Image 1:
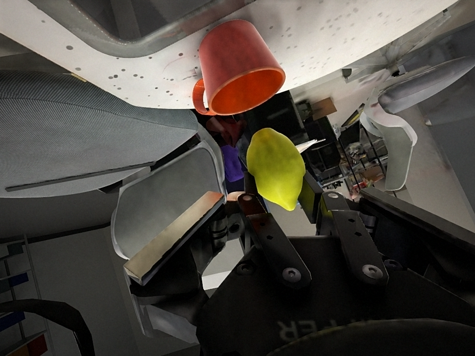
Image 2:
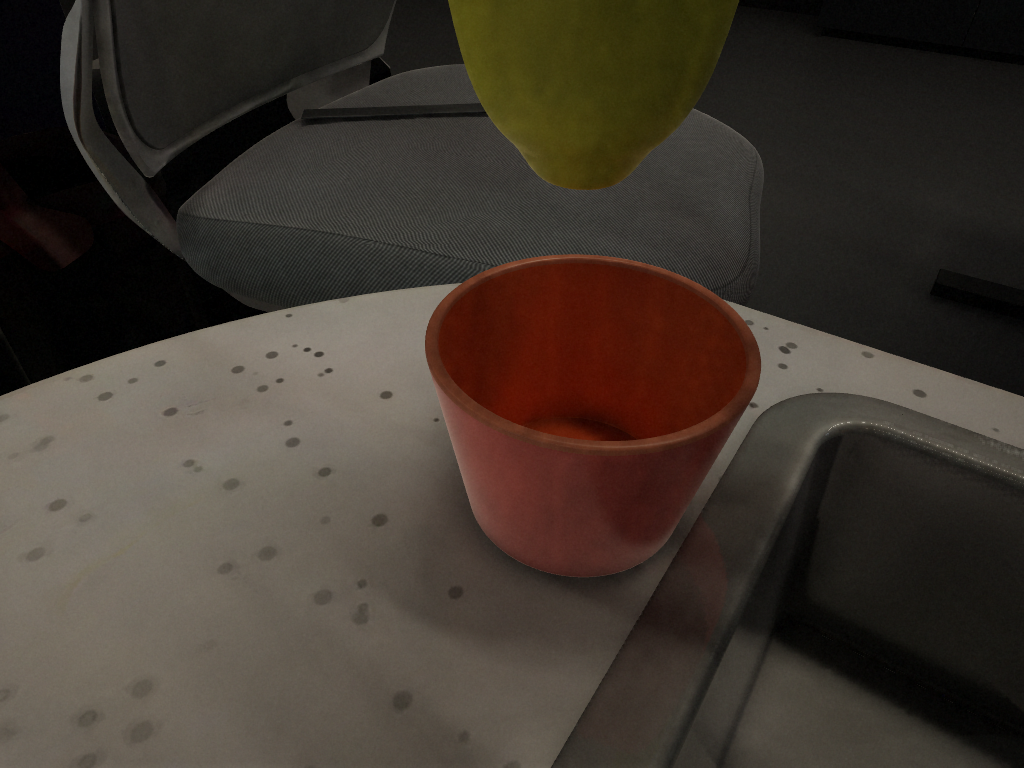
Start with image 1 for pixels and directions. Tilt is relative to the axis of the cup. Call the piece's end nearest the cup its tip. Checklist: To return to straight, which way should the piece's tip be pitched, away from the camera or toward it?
The tip should be pitched 4° away from the camera.
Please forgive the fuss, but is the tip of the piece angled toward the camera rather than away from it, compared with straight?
Yes
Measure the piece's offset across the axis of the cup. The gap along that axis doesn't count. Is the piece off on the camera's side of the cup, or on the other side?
the other side
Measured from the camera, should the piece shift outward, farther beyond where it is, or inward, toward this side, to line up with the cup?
Inward
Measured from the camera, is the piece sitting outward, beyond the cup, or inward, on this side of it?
Outward
